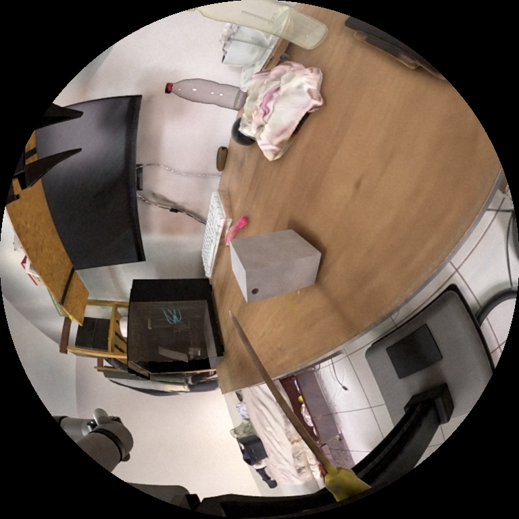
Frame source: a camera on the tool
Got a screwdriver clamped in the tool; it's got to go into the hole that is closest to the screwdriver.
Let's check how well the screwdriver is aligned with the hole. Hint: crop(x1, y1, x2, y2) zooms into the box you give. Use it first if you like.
crop(200, 270, 300, 370)
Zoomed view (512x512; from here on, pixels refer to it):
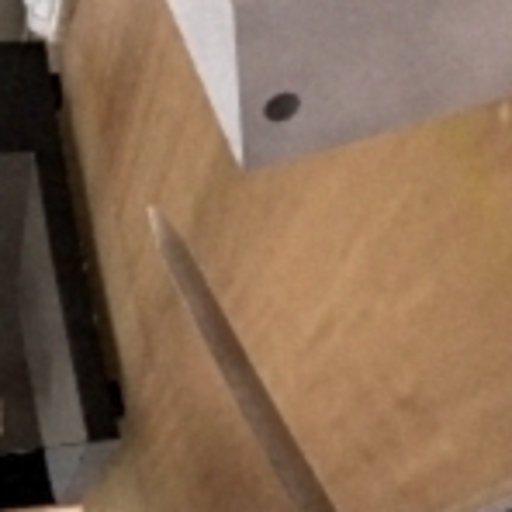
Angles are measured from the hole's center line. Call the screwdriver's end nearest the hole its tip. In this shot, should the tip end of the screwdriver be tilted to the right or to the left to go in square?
It should be tilted to the right.
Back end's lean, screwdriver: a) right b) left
a
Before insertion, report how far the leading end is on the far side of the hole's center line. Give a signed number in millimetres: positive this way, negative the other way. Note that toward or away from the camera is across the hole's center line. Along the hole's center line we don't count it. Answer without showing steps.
+6.8
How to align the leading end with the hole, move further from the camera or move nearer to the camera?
Nearer
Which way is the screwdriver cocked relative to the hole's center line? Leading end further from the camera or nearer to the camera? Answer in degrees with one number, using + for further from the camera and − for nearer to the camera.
-6
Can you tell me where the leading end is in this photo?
(153, 208)
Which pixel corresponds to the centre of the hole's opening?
(282, 107)
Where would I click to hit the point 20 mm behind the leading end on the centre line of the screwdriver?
(211, 321)
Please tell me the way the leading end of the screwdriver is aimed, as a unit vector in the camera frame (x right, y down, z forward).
[-0.47, -0.55, 0.69]
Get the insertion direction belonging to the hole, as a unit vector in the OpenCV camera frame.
[-0.36, -0.52, 0.78]
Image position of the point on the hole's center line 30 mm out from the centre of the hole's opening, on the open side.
(370, 272)
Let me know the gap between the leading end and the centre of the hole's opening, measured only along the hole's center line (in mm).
2.2
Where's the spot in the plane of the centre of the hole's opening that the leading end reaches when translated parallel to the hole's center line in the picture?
(149, 196)
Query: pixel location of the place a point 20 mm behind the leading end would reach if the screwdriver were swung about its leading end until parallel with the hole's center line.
(192, 321)
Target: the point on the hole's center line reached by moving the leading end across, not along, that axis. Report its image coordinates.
(287, 117)
